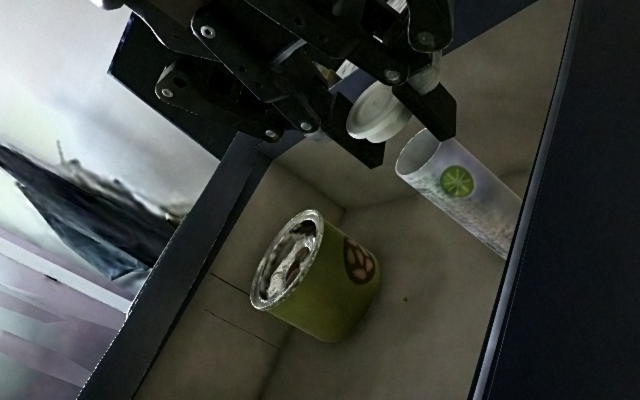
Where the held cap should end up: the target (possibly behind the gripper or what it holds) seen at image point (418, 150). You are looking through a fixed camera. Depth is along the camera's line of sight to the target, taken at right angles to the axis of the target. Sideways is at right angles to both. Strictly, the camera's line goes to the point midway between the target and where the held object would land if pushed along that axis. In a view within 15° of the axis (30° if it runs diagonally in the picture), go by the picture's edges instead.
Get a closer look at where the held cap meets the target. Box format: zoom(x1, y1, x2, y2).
zoom(320, 50, 480, 210)
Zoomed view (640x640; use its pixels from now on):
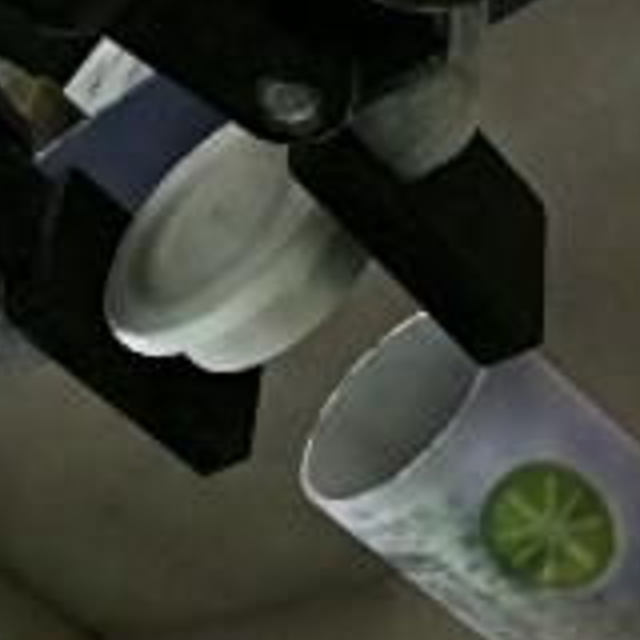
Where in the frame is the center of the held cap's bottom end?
(280, 273)
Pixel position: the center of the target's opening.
(393, 402)
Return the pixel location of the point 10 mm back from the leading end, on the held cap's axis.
(225, 216)
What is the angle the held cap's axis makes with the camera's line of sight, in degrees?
61°
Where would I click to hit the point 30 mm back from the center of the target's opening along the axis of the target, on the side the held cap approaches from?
(209, 246)
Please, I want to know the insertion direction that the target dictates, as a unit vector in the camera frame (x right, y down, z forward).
[0.77, 0.54, 0.34]
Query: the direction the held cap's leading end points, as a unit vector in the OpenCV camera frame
[0.69, 0.53, 0.49]
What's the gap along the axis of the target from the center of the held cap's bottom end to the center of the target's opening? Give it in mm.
21.4 mm
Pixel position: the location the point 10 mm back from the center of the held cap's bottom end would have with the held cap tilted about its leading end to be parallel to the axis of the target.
(216, 219)
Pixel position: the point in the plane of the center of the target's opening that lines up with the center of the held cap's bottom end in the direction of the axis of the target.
(410, 384)
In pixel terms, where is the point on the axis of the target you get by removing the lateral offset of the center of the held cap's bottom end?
(264, 293)
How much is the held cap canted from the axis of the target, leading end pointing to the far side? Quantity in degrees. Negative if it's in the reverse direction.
8
